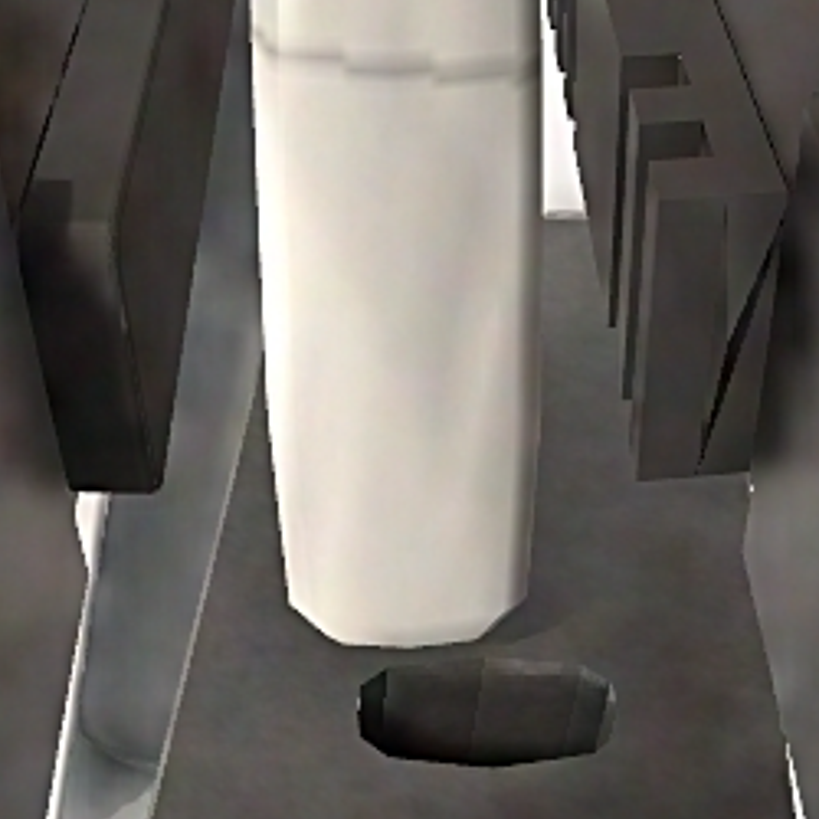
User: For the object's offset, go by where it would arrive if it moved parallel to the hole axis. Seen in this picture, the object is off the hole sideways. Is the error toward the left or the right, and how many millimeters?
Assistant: Toward the left, 7.8 mm
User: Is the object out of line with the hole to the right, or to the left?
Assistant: left
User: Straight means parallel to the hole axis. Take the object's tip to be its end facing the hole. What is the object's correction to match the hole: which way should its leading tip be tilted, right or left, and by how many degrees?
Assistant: Left, 4 degrees
